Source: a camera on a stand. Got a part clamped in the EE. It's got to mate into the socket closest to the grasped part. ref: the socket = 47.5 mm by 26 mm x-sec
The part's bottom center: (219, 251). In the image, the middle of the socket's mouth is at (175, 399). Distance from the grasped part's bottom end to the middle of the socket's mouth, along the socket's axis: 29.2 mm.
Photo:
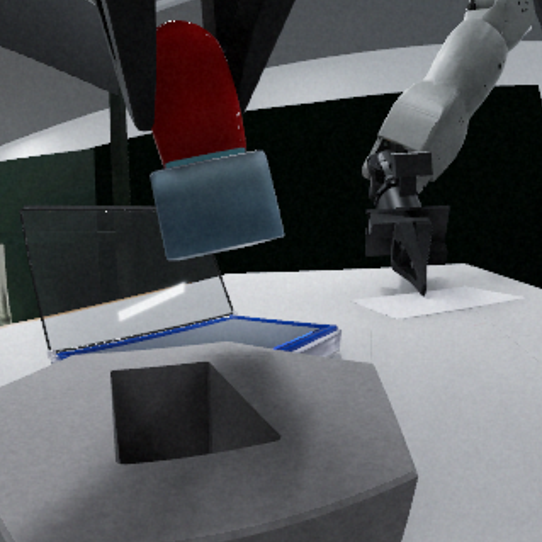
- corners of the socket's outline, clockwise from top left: (110, 370), (208, 360), (284, 439), (115, 465)
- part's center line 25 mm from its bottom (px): (198, 154)
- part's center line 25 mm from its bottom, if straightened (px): (212, 151)
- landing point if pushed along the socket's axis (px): (224, 365)
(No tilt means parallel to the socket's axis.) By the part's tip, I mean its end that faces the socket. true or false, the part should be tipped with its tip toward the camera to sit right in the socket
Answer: false
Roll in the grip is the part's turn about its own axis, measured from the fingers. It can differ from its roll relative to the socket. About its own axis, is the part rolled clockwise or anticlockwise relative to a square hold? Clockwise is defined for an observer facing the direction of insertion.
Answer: clockwise
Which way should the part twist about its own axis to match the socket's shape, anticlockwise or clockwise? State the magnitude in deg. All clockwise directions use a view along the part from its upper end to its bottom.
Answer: 13 deg anticlockwise
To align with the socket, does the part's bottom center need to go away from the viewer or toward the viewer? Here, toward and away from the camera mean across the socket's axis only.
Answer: toward
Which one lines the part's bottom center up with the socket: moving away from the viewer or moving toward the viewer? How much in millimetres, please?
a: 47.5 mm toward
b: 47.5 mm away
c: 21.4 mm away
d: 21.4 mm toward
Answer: d
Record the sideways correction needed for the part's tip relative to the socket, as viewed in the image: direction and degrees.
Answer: Left, 8°
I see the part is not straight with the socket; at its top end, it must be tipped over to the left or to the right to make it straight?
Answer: It must be tipped to the right.
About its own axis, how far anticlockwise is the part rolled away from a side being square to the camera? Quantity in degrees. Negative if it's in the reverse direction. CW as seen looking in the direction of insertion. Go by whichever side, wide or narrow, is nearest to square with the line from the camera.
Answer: 4
